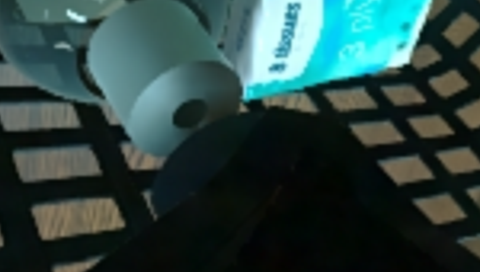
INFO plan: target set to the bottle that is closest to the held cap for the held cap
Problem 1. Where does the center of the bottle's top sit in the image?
(190, 113)
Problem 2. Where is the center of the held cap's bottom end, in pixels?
(225, 173)
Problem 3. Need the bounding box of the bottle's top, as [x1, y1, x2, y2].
[130, 62, 245, 161]
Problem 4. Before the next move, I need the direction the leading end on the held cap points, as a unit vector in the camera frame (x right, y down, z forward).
[-0.52, -0.59, 0.62]
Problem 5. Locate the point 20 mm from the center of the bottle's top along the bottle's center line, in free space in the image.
(232, 177)
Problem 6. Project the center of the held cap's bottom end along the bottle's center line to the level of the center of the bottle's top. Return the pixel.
(195, 128)
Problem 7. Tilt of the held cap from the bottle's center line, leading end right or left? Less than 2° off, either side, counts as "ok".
ok
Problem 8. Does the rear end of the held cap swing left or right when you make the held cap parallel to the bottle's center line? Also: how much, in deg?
0°
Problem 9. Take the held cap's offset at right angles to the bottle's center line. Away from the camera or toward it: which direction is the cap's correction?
Toward the camera.
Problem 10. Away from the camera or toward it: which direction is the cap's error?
Away from the camera.
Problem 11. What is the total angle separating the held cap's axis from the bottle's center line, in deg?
1°
